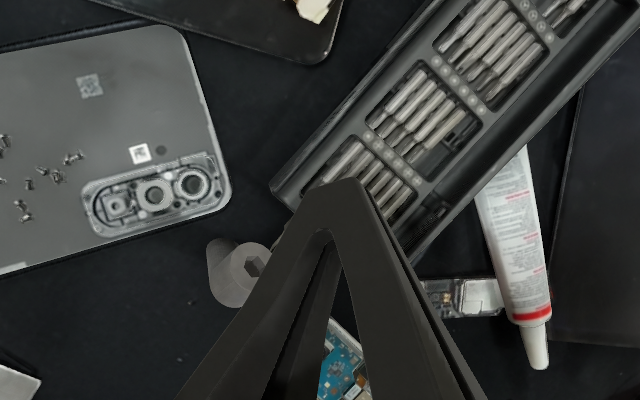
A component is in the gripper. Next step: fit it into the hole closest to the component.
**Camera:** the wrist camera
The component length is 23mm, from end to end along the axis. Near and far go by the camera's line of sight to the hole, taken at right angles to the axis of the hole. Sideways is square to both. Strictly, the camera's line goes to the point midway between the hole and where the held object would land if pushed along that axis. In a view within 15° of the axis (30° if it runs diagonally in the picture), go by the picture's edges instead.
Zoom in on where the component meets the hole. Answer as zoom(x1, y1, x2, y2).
zoom(200, 230, 300, 330)
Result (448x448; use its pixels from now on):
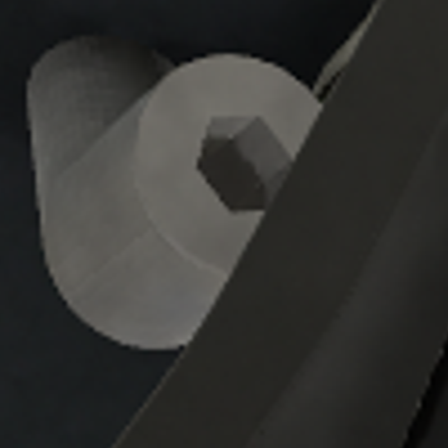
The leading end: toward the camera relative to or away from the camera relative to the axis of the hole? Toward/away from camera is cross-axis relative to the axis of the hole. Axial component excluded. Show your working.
Leading end at [321, 96], hole at [245, 163]
Gap along the axis ≈ 18.0 mm
Pushed straight in, it lands at [202, 190]
Its miss has a component of 50.2 px toward the camera
Scale that way ≈ 12.68 px/mm
Offset = 50.2 / 12.68 = 4.0 mm
=> Toward
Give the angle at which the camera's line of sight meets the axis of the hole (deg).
32 degrees
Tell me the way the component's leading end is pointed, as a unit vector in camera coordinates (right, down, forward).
[-0.58, 0.63, 0.52]
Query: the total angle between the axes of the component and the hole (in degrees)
17 degrees
